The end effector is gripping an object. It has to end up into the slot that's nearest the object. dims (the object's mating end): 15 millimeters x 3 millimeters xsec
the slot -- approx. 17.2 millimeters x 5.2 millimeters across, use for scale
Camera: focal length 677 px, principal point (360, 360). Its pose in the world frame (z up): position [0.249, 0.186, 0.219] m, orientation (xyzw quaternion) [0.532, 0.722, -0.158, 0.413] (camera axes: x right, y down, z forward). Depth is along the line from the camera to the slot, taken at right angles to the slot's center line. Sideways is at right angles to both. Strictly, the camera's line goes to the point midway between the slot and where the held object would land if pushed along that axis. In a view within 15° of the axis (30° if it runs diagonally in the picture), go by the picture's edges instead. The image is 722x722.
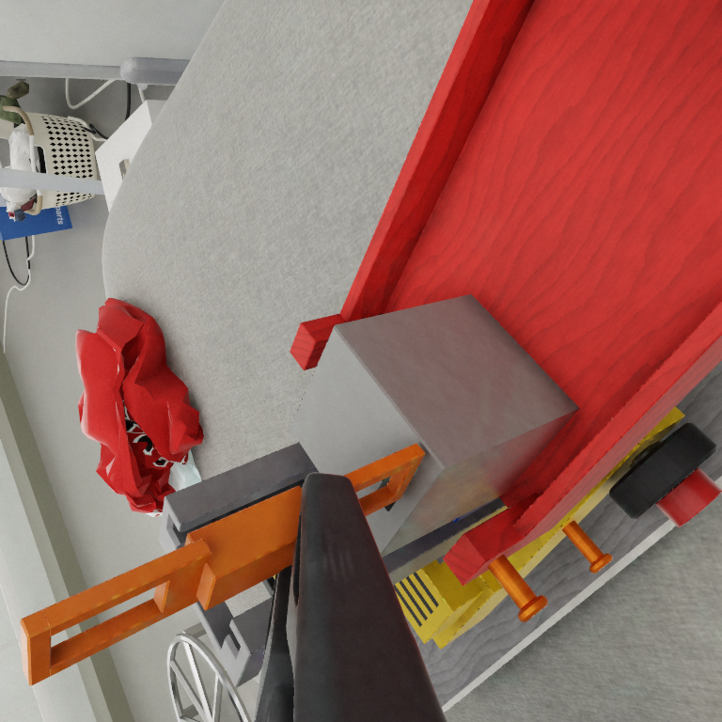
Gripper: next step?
Twist the object 4.2 deg clockwise, as seen from its tail end. Shift the object 0.8 mm toward the bottom of the picture and 6.3 mm further from the camera. Then guide it straight in.

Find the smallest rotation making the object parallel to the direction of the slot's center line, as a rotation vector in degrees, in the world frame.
[1, -1, 0]

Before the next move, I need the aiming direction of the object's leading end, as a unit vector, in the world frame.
[-0.02, -0.02, -1.00]

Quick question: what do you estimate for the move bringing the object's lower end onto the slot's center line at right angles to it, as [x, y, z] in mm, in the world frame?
[5.1, -3.9, 0.0]

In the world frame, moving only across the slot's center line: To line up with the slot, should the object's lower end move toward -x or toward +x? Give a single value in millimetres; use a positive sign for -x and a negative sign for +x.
-5.1

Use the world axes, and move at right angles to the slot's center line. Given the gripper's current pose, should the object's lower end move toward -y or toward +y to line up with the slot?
-y

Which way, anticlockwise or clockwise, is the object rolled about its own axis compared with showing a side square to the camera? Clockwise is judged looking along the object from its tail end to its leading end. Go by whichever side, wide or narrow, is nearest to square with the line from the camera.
anticlockwise

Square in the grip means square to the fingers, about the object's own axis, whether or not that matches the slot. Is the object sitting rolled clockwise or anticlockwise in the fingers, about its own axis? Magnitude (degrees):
0.6 deg clockwise

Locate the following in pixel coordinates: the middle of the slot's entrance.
(396, 480)

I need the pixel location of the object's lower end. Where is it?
(408, 471)

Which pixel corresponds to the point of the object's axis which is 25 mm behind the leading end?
(309, 518)

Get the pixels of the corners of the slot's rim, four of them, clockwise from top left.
(404, 447), (419, 467), (388, 512), (374, 493)

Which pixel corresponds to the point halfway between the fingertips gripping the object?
(293, 504)

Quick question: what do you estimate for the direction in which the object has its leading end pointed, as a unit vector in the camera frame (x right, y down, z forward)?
[0.75, -0.24, 0.62]

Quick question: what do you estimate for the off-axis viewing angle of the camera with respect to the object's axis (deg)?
51.6

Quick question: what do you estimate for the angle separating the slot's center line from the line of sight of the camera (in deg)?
53.1

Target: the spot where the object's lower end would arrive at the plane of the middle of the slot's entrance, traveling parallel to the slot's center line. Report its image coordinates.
(412, 469)
